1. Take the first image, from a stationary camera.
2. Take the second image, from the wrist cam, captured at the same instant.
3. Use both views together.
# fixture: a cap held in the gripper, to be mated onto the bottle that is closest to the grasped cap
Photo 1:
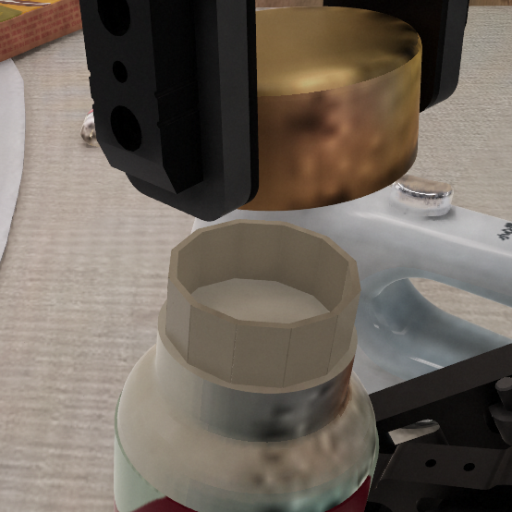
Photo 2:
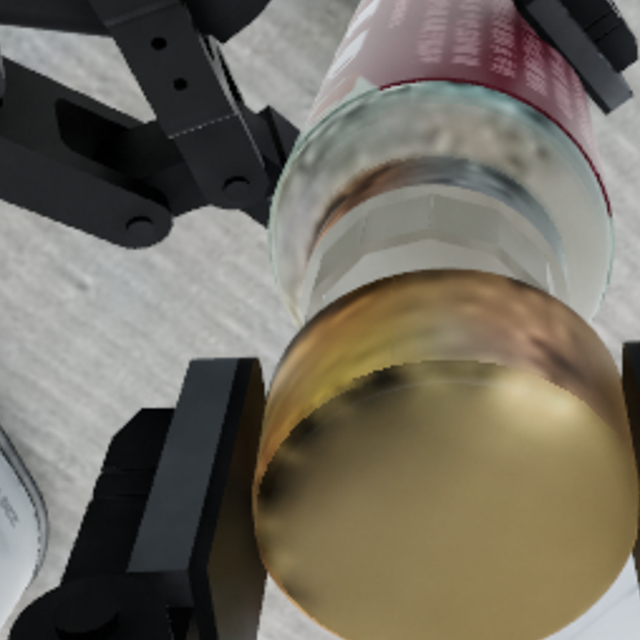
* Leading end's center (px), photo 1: [282, 154]
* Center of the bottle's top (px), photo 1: [263, 269]
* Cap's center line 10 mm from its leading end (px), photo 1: [281, 95]
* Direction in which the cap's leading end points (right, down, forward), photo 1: [0.15, 0.85, 0.51]
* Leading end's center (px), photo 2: [448, 421]
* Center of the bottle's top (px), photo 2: [431, 353]
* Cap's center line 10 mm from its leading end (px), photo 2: [448, 476]
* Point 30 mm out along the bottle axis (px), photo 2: [421, 467]
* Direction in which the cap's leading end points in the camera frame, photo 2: [-0.08, -0.53, 0.84]
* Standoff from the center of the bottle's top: 26.0 mm
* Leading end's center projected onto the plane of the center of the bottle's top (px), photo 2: [453, 327]
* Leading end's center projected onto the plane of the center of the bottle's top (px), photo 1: [266, 284]

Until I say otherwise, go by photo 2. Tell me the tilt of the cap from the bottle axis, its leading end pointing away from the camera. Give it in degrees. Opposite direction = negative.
-8

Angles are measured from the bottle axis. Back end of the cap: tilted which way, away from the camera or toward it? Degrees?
Away from the camera, 8°

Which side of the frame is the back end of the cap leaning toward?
Right

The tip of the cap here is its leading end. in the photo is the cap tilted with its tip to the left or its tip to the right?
left

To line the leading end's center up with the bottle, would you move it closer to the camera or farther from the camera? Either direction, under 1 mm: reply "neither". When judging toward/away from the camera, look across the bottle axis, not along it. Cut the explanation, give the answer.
Farther

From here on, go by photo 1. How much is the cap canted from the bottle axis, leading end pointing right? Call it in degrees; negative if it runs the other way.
7
